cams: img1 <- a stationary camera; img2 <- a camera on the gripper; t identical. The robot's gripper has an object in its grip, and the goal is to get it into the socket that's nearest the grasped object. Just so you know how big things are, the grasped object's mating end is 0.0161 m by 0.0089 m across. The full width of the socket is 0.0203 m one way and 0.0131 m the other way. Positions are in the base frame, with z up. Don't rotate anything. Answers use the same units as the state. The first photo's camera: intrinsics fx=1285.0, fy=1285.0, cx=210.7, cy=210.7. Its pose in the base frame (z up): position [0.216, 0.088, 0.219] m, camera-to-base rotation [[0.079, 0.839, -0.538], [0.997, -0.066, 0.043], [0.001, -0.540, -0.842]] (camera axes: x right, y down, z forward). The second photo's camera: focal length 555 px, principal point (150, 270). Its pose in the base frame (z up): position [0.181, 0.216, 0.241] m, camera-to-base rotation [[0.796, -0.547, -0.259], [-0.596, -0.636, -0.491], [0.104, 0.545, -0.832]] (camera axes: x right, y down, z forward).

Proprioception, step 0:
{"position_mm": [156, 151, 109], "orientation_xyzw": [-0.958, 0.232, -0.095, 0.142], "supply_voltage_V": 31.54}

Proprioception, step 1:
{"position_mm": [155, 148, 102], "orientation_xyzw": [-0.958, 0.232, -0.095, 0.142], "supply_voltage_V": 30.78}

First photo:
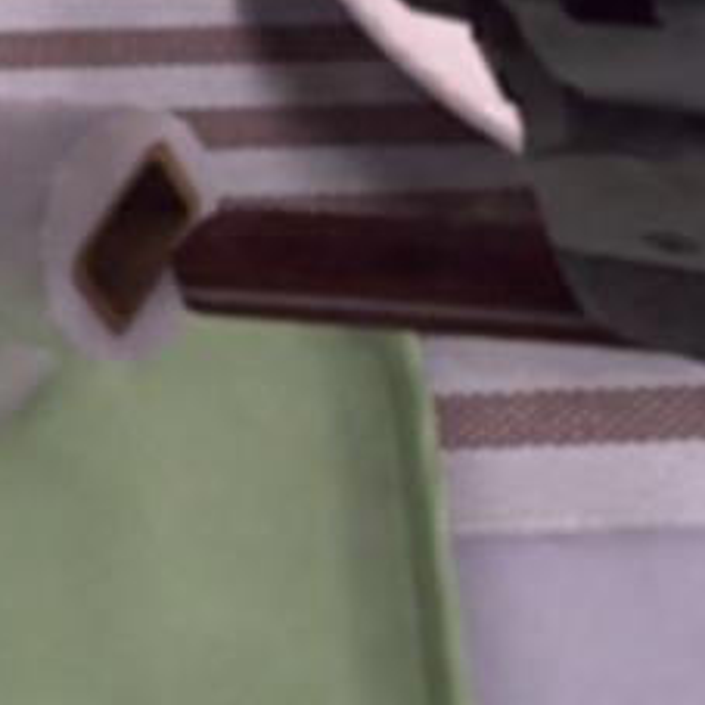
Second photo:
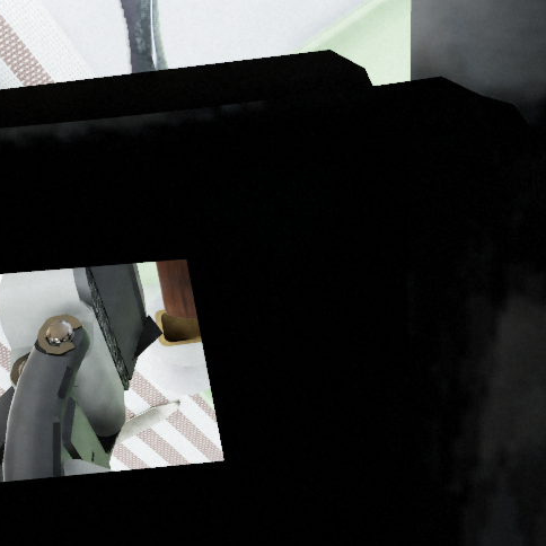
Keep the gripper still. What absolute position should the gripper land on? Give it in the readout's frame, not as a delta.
[155, 148, 102]
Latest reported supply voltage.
30.78 V
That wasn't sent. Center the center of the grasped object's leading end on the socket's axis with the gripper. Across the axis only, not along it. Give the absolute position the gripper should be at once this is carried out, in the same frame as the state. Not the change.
[154, 147, 105]
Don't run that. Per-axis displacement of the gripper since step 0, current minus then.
[-1, -3, -7]
